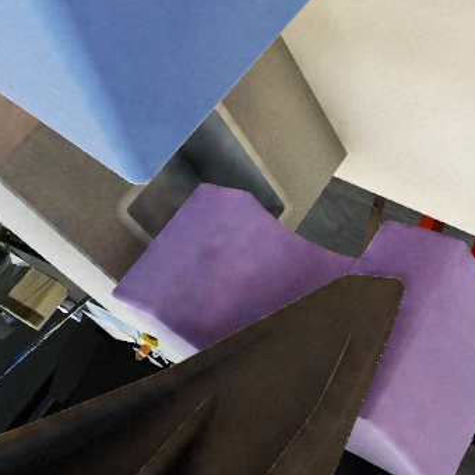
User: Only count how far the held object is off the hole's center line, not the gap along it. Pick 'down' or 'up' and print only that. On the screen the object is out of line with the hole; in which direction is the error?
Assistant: down
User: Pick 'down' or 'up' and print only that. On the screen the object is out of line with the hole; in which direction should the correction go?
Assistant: up
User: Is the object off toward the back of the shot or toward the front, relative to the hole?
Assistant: Toward the front
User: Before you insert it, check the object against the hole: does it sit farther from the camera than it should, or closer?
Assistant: Closer
